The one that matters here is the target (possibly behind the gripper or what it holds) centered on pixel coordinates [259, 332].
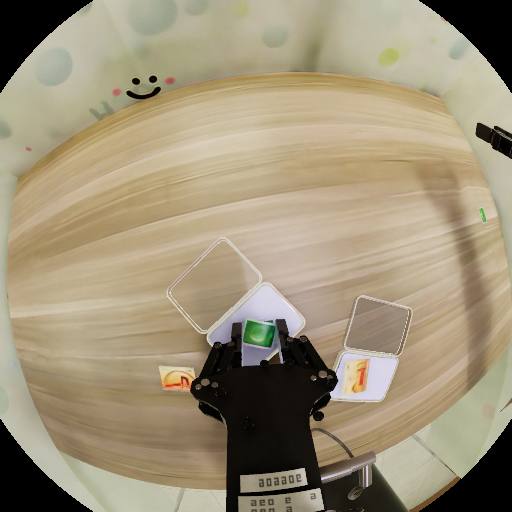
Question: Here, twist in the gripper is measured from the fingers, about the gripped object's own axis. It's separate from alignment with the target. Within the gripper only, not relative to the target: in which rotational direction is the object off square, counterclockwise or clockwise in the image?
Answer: Clockwise
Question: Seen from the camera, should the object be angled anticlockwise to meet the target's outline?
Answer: Yes
